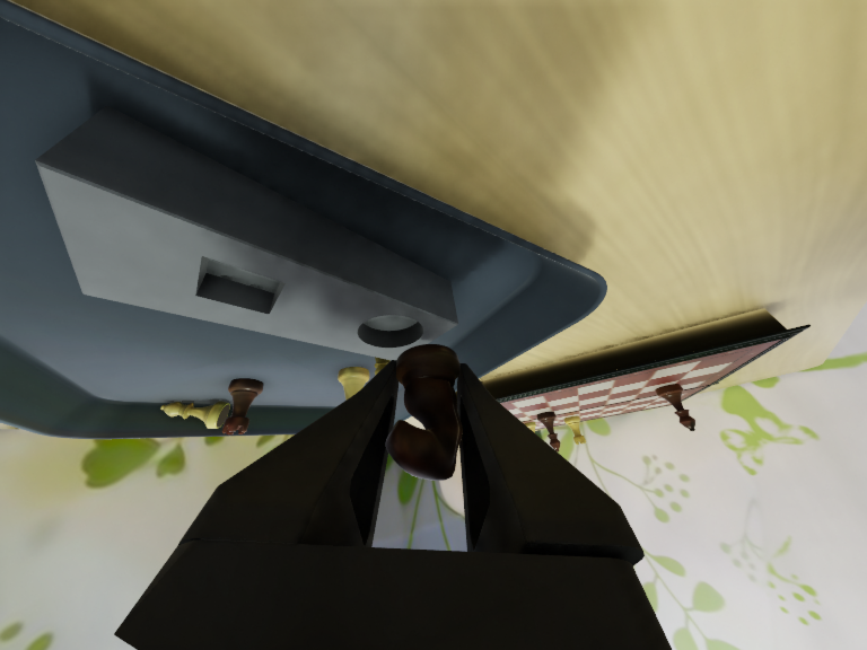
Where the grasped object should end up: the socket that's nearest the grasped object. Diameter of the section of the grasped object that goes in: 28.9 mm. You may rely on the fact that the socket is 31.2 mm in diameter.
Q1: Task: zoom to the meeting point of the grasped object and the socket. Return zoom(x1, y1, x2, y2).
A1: zoom(300, 280, 540, 520)
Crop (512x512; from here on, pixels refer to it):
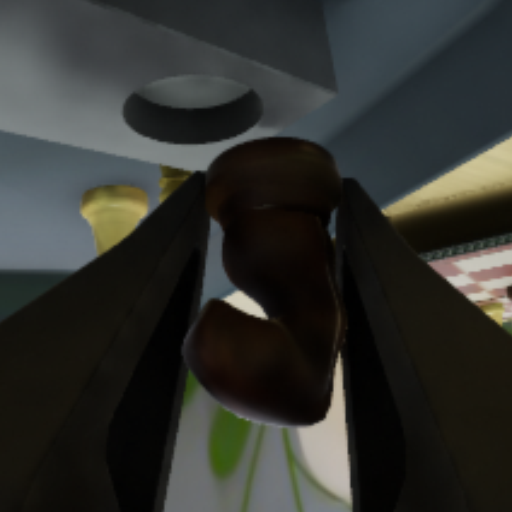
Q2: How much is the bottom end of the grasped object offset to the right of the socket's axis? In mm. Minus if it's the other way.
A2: 15.9
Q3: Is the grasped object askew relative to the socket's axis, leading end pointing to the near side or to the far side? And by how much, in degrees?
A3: far side, 8 degrees
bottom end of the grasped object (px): [271, 173]
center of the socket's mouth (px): [194, 113]
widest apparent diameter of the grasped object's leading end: 133 px
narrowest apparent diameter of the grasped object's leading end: 70 px
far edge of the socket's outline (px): [199, 144]
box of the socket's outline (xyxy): [122, 75, 263, 144]
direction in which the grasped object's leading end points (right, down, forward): [-0.10, -0.77, 0.63]
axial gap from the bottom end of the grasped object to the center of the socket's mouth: 16.2 mm
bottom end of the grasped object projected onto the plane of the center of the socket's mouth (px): [264, 107]
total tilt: 8 degrees
